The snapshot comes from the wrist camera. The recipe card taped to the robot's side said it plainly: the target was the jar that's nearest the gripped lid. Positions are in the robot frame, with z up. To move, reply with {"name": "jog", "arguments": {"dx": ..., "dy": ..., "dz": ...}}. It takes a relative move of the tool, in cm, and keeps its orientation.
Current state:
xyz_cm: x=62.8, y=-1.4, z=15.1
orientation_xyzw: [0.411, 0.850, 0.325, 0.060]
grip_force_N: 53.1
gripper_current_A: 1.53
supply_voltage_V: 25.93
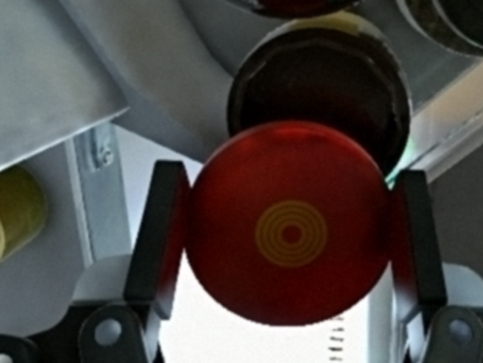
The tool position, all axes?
x=62.8, y=-1.4, z=15.1

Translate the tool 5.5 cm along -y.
{"name": "jog", "arguments": {"dx": 0.0, "dy": -5.5, "dz": 0.0}}
